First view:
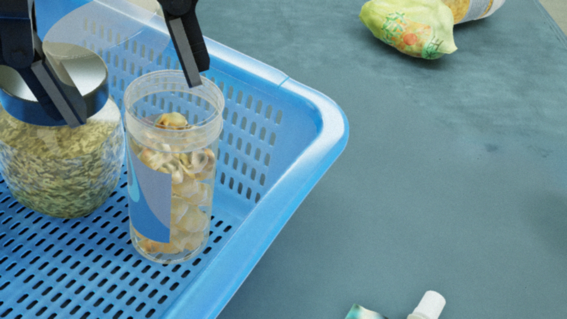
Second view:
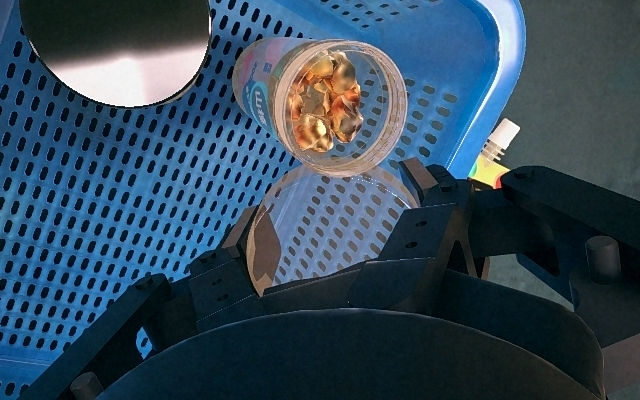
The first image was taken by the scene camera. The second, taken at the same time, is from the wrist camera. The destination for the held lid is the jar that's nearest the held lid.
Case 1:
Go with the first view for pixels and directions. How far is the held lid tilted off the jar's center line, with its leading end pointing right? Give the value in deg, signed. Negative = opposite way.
21.7

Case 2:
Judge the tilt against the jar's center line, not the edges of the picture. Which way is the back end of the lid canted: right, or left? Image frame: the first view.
It's canted left.

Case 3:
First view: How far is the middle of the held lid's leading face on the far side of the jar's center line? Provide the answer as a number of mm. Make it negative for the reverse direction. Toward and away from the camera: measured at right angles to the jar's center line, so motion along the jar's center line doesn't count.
-25.5

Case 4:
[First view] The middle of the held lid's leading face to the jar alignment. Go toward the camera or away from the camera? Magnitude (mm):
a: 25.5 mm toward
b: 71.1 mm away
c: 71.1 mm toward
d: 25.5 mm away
d

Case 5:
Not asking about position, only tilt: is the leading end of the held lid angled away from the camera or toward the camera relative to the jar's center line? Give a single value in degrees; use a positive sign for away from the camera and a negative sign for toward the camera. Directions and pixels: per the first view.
-4.7

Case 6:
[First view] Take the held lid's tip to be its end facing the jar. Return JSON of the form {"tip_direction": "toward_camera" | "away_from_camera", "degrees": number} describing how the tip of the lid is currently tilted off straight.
{"tip_direction": "toward_camera", "degrees": 4.7}

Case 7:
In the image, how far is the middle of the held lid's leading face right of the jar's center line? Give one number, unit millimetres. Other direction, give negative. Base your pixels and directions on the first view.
-29.6

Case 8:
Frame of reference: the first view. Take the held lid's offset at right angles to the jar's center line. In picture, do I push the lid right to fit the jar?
Yes
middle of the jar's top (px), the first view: (174, 98)
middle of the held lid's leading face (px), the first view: (114, 50)
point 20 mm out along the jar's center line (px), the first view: (176, 68)
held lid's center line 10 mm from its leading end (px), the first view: (104, 32)
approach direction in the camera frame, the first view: [-0.15, 0.73, 0.67]
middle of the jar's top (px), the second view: (348, 112)
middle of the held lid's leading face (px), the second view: (338, 238)
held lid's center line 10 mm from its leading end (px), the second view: (338, 253)
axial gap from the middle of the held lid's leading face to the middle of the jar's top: 46.6 mm
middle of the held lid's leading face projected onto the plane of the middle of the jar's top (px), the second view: (294, 192)
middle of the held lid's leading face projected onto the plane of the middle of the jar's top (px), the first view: (117, 128)

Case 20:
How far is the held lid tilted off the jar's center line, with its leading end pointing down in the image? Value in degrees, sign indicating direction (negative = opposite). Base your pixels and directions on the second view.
-0.4
